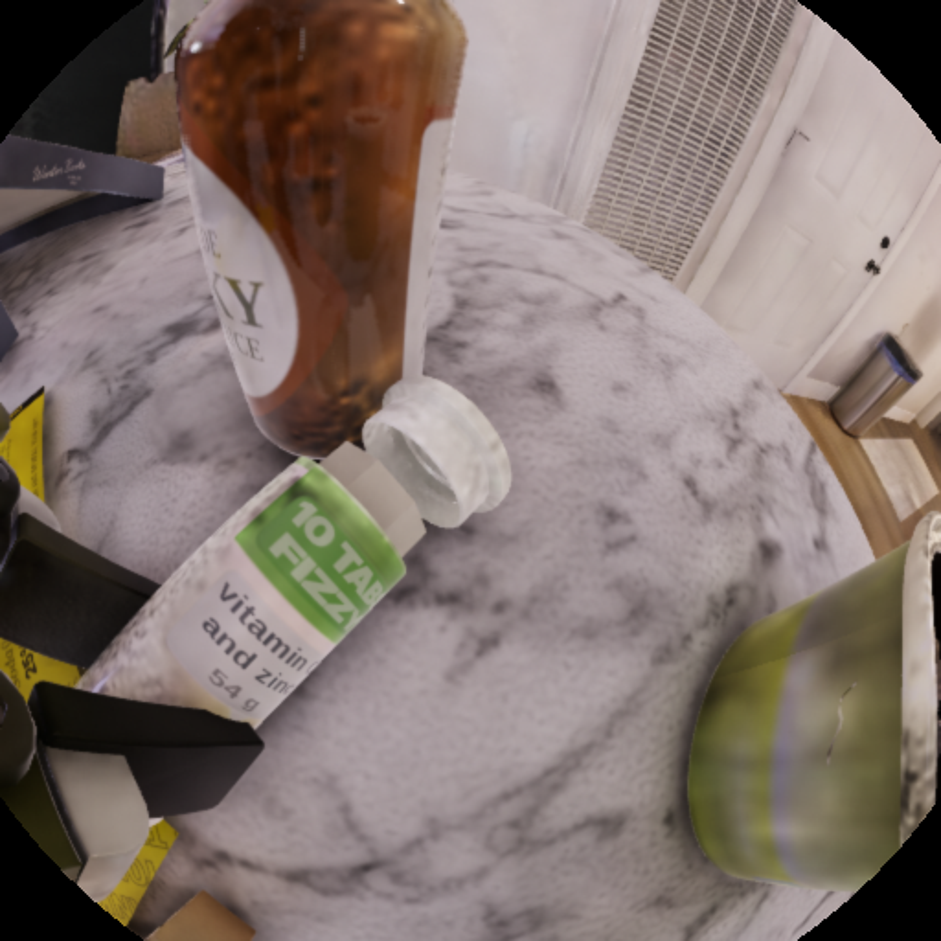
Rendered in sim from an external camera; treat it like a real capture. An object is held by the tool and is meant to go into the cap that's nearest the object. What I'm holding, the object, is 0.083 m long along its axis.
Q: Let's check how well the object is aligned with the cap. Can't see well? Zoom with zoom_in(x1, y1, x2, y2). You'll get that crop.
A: zoom_in(140, 250, 620, 730)
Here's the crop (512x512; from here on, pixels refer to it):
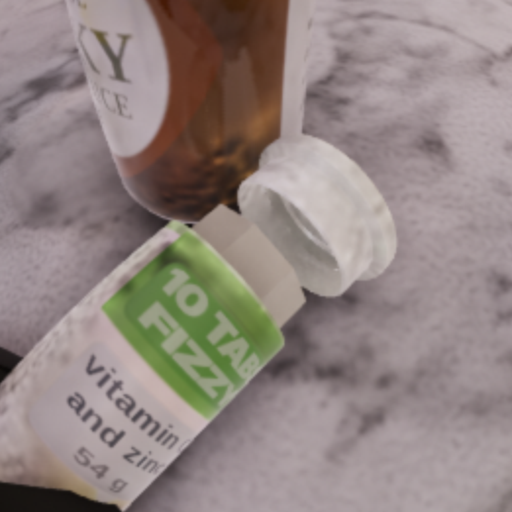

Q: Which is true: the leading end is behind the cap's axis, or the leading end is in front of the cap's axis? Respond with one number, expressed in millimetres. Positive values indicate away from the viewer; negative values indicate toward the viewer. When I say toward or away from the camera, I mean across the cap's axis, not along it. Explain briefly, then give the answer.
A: Leading end at (257, 256), cap at (287, 242)
Gap along the axis ≈ 7.0 mm
Pushed straight in, it lands at (284, 233)
Its miss has a component of 3.8 px toward the viewer
Scale that way ≈ 2.02 px/mm
Offset = 3.8 / 2.02 = 1.9 mm
So: -1.9

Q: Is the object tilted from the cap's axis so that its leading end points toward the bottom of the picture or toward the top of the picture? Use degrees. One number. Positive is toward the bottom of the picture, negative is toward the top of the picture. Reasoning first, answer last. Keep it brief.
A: Leading end at (257, 256)
50 mm back along its center line: (57, 450)
If it were straight, that would be at (54, 449)
The difference has a component of 2.7 px toward the bottom of the picture
At about 6.16 px/mm, that's 2.7 / 6.16 = 0.4 mm
Its back end leans asin(0.4 / 50) = 0° that way
So: 0

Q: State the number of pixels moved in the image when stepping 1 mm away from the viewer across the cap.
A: 2.0

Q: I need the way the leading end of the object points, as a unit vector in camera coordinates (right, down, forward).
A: [0.62, -0.62, 0.48]

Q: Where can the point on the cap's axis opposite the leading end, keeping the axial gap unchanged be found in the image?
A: (261, 266)

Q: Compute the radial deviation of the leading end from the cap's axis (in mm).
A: 2.6 mm
